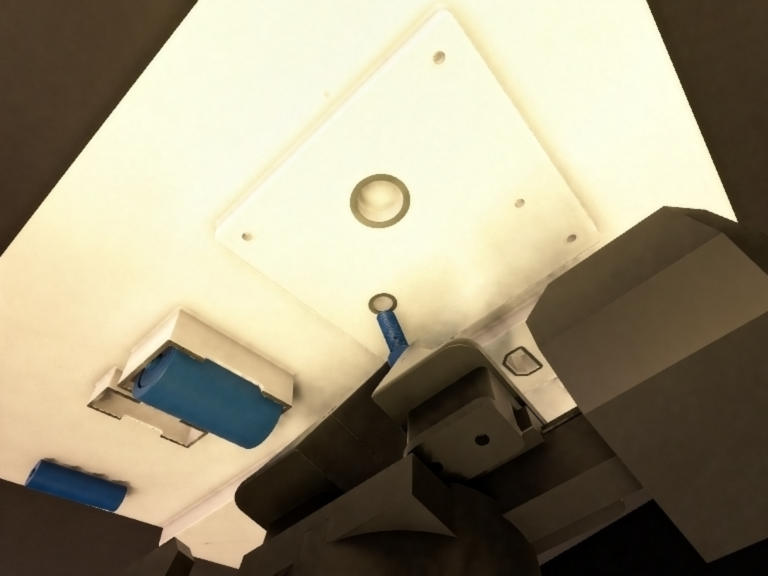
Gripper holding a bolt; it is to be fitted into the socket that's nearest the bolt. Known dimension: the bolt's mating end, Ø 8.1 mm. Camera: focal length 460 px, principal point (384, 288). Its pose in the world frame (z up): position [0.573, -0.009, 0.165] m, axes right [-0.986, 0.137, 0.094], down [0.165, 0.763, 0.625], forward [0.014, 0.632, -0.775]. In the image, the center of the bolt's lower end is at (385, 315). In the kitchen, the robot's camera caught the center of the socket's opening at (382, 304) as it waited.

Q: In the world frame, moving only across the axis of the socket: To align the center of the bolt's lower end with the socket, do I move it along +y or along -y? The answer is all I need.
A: -y
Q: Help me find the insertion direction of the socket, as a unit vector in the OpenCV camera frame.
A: [-0.09, -0.62, 0.77]
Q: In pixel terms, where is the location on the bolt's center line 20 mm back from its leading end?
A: (401, 353)
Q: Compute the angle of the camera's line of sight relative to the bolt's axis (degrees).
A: 57°
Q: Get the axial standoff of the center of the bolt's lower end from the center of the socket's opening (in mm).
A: 2.8 mm
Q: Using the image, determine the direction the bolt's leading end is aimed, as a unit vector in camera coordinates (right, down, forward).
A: [-0.33, -0.73, 0.59]
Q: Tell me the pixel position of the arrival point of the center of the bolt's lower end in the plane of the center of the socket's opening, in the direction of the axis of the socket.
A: (384, 311)
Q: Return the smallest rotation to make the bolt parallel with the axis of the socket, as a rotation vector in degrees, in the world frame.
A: [13, 12, 0]
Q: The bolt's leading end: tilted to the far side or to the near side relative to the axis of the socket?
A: Near side
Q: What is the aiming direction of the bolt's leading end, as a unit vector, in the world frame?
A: [0.21, -0.23, -0.95]
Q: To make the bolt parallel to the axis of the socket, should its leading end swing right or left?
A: Right
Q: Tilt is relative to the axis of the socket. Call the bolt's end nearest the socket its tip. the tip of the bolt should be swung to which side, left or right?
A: right
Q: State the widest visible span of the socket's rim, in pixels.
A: 20 px
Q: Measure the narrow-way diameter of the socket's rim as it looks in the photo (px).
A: 15 px
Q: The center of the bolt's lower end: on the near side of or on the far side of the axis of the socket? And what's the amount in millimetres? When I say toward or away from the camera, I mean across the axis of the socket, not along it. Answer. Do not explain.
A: Far side, 4.1 mm
